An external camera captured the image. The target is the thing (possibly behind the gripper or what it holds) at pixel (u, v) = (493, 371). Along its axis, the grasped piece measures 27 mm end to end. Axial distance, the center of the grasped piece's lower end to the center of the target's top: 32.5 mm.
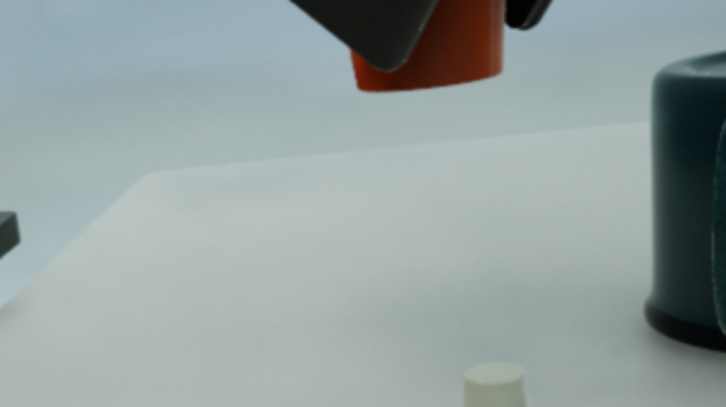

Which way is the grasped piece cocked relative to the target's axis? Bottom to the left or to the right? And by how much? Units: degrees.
0°

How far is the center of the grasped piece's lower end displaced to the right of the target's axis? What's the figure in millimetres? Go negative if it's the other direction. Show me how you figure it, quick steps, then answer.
Bottom at (429, 81), target at (493, 371)
Gap along the axis ≈ 32.5 mm
Pushed straight on, it lands at (449, 371)
Its miss has a component of 44.5 px to the left
Scale that way ≈ 9.27 px/mm
Offset = 44.5 / 9.27 = 4.8 mm
So: -4.8

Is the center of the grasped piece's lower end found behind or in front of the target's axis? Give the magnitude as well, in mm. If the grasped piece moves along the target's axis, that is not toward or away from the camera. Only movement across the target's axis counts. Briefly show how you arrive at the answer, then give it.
Bottom at (429, 81), target at (493, 371)
Gap along the axis ≈ 32.5 mm
Pushed straight on, it lands at (449, 371)
Its miss has a component of 2.1 px away from the viewer
Scale that way ≈ 2.89 px/mm
Offset = 2.1 / 2.89 = 0.7 mm
So: Behind, 0.7 mm
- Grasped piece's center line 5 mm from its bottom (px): (425, 33)
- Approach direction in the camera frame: [0.14, 0.95, 0.29]
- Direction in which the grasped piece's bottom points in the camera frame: [0.14, 0.95, 0.27]
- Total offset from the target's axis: 4.9 mm
